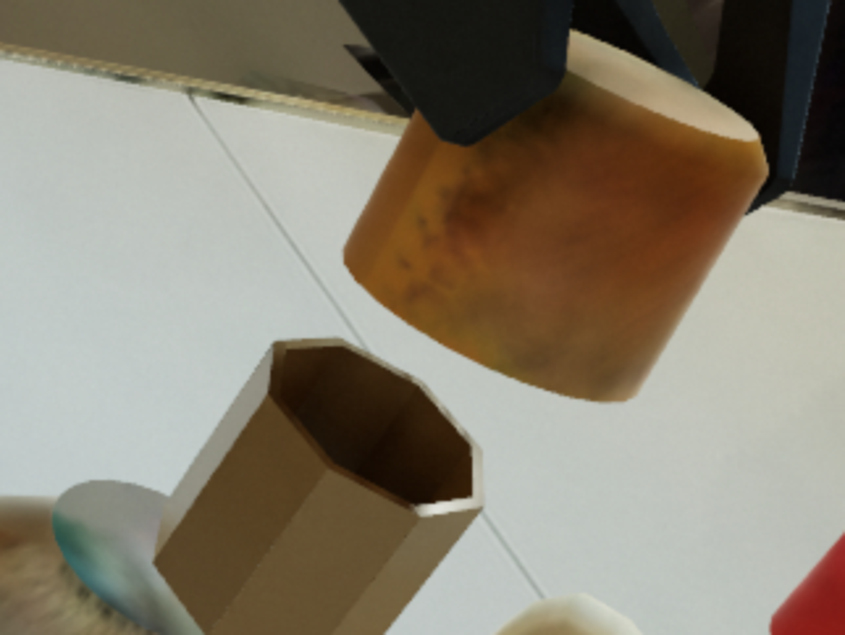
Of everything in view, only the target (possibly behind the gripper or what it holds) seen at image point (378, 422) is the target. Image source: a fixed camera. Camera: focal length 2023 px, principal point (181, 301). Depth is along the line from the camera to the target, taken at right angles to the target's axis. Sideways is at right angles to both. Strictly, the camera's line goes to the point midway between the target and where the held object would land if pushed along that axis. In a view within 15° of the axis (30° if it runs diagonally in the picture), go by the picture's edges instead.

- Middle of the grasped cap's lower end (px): (490, 316)
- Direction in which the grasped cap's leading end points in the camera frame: [-0.38, 0.86, 0.33]
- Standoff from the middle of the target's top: 16.9 mm
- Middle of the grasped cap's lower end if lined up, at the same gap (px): (462, 306)
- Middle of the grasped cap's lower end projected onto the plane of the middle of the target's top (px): (406, 431)
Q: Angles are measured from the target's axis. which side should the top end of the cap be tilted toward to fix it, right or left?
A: right
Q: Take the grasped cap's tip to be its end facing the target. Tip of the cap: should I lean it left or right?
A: Left.
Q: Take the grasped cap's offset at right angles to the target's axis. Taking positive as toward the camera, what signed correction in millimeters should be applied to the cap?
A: +2.0 mm
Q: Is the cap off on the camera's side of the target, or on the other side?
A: the other side
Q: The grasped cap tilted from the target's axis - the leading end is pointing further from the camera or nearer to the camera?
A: Nearer
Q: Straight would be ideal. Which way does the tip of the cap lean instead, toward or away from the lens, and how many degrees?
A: Toward the lens, 8°
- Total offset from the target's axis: 3.6 mm
